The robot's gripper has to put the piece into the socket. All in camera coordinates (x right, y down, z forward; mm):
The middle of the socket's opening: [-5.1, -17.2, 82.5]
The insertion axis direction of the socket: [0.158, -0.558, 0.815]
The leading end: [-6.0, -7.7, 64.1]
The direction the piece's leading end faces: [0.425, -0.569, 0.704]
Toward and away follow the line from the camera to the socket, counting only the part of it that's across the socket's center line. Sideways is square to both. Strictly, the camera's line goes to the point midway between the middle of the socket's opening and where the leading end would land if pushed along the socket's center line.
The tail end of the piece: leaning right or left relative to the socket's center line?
Left
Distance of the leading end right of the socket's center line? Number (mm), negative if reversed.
+1.0
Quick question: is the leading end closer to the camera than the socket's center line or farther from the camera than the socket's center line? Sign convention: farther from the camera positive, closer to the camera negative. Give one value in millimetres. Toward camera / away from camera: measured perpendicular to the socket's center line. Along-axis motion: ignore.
-3.4
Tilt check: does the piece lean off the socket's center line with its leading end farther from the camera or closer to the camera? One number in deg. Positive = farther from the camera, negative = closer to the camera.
-11.3
